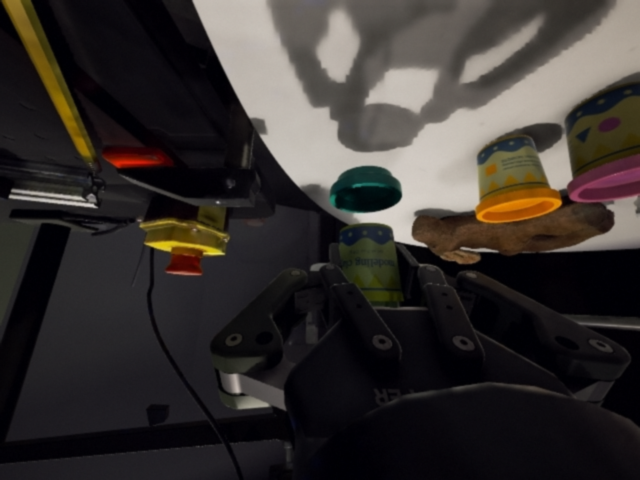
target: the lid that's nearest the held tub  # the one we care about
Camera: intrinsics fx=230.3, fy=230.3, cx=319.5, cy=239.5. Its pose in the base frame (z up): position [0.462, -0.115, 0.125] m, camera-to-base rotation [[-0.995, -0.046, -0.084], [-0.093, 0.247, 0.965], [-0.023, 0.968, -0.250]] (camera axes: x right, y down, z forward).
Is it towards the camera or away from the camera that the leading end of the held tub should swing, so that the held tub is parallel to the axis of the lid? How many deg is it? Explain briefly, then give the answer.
If it were straight, the held tub would be seen about 73° from end-on
It's seen about 73° from end-on
Its rear end leans 73 - 73 = 0°
=> 0 degrees
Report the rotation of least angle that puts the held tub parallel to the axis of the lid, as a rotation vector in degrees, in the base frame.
[0, 1, 0]
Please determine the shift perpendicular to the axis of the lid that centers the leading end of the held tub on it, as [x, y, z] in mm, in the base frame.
[1.6, -5.7, 0.0]
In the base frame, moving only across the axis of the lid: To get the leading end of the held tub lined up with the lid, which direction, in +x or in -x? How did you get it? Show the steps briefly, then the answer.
Move right ≈ 0.1 mm, along [-0.96, -0.29, 0.00]
Move away from the camera ≈ -5.9 mm, along [-0.29, 0.96, 0.00]
x: 0.1 × -0.96 + -5.9 × -0.29 = 1.6 mm
=> +x
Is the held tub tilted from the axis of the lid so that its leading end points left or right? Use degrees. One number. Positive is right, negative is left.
-1
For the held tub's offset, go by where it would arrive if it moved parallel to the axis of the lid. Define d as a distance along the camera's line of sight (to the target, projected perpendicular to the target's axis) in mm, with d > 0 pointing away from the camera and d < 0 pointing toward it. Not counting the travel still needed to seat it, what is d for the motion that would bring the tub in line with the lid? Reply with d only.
-5.9
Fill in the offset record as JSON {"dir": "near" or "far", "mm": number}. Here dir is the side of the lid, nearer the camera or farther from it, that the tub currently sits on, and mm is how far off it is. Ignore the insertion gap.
{"dir": "far", "mm": 5.9}
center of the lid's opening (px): (364, 200)
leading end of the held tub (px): (365, 230)
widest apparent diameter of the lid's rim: 61 px
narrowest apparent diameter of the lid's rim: 25 px
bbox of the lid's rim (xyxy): [334, 186, 396, 211]
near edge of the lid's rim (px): (364, 186)
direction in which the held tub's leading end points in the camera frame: [0.01, -0.97, 0.25]
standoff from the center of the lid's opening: 20.7 mm
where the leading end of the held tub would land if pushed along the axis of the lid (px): (364, 203)
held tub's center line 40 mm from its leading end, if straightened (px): (367, 286)
